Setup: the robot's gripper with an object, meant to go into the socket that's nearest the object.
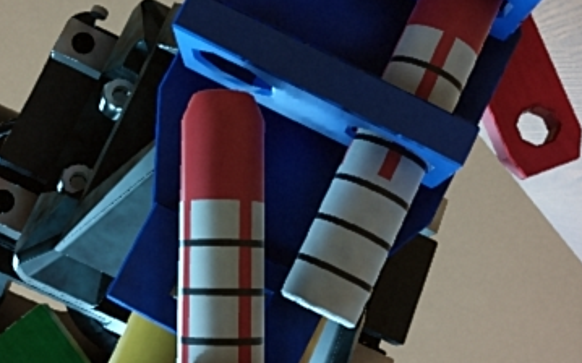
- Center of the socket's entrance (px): (233,72)
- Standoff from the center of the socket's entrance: 4 mm
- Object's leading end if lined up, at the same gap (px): (218,103)
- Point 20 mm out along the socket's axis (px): (156,225)
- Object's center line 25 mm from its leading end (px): (221,326)
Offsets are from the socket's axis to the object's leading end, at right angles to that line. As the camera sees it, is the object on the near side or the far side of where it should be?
the near side
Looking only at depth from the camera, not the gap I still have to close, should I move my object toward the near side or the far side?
Toward the far side.
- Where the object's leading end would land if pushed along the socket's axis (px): (240,61)
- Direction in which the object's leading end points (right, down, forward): [0.01, -0.99, 0.15]
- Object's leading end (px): (223,94)
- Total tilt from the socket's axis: 26°
